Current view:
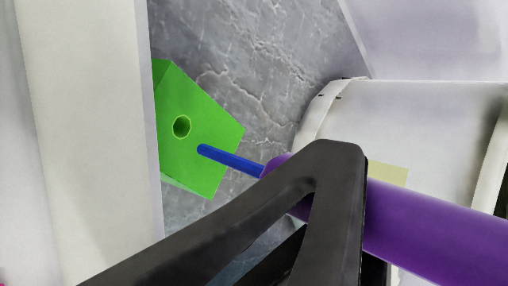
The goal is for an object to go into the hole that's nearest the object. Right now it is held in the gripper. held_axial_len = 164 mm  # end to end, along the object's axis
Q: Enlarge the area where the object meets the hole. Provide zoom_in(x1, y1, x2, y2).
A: zoom_in(130, 90, 250, 210)
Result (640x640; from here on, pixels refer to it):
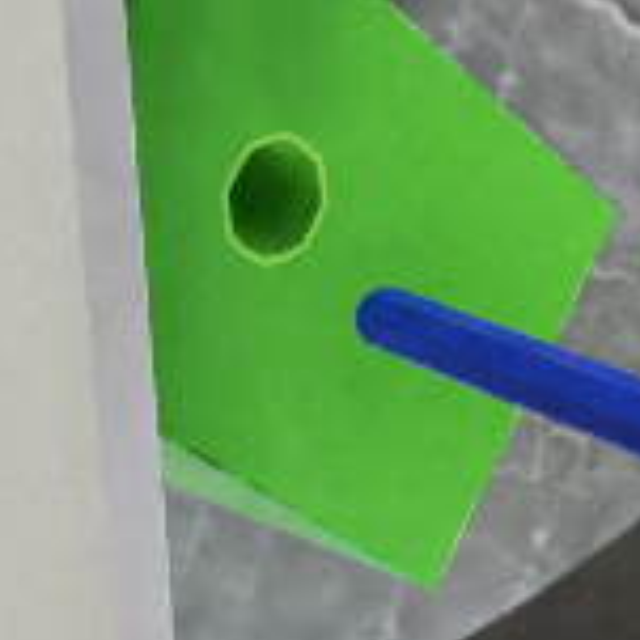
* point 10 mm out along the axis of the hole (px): (358, 219)
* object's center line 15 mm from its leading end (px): (485, 357)
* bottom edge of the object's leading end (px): (360, 339)
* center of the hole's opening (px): (276, 198)
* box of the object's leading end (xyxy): [344, 283, 393, 340]
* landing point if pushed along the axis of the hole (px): (252, 277)
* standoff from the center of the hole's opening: 14.2 mm
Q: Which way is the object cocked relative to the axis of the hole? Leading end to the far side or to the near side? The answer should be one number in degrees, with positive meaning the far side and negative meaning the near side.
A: 8
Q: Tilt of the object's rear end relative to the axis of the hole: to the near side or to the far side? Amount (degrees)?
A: 8° to the near side
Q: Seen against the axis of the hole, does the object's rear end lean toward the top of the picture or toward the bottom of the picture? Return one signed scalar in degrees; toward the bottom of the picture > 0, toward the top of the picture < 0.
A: 3
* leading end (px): (369, 311)
